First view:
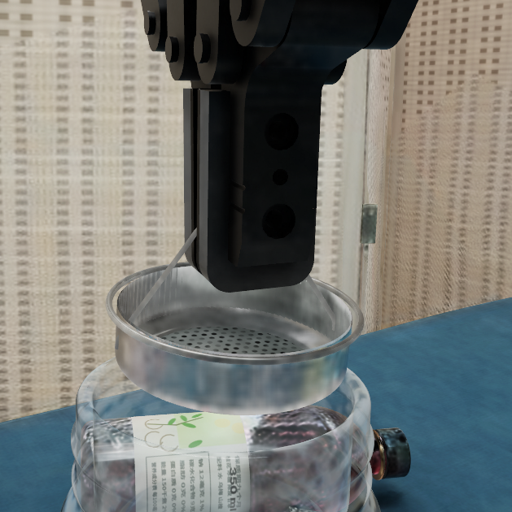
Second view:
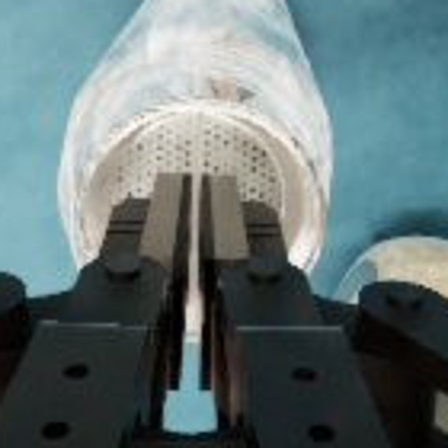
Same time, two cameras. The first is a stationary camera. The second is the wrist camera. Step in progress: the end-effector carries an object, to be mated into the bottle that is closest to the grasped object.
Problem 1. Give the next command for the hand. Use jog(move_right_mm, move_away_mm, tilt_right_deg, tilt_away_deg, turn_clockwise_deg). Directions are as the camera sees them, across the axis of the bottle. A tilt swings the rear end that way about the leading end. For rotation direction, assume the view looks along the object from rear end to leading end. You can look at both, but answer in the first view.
jog(-1.1, 0.4, -3, 5, 0)
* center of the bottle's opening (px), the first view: [224, 384]
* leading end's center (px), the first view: [230, 364]
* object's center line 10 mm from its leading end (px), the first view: [234, 318]
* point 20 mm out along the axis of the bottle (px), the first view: [226, 290]
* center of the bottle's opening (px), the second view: [193, 195]
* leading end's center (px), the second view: [196, 199]
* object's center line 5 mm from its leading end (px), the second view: [197, 208]
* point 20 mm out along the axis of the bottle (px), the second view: [188, 233]
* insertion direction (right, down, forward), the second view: [0.00, -0.22, 0.98]
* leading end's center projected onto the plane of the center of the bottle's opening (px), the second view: [197, 191]
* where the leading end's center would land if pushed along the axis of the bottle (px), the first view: [230, 385]

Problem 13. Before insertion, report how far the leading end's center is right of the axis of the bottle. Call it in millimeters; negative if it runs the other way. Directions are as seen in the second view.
+1
